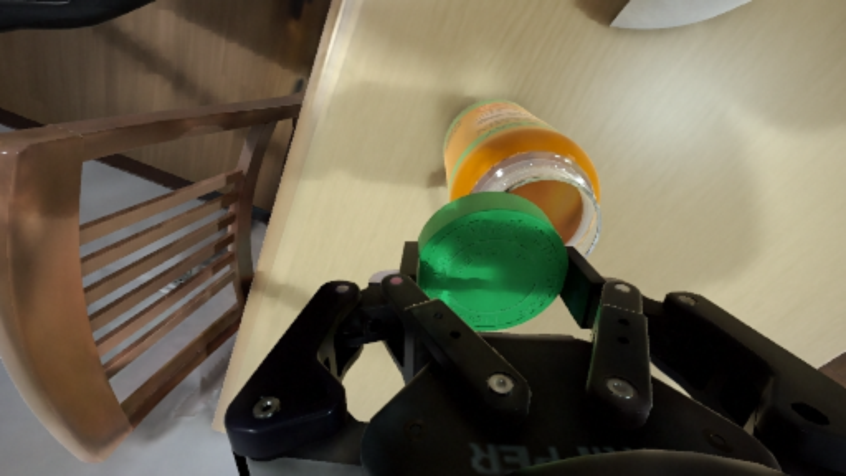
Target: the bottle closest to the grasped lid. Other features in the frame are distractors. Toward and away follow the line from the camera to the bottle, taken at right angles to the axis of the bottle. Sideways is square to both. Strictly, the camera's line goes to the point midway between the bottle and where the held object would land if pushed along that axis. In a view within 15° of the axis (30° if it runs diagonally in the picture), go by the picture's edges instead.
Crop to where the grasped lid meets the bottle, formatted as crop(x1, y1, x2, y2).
crop(260, 0, 650, 390)
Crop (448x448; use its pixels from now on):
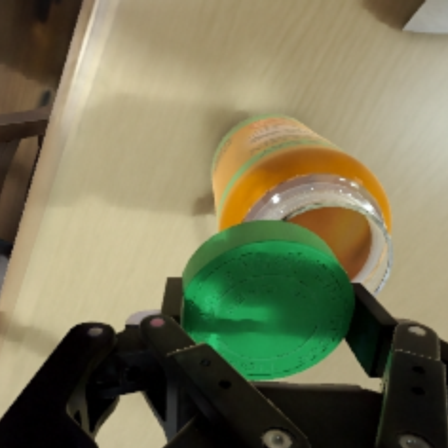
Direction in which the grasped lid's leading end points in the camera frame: [0.00, -0.52, 0.86]
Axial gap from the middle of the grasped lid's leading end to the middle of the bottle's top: 0.0076 m
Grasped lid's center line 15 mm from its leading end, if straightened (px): (263, 313)
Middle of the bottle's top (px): (321, 269)
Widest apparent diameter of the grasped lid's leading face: 163 px
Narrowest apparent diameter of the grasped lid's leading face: 131 px
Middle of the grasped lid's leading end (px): (258, 294)
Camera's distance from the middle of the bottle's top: 17.7 cm
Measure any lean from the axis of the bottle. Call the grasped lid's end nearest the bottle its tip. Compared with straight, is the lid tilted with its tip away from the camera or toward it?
It's tilted with its tip toward the camera.
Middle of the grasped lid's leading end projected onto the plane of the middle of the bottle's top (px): (256, 285)
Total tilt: 3 degrees
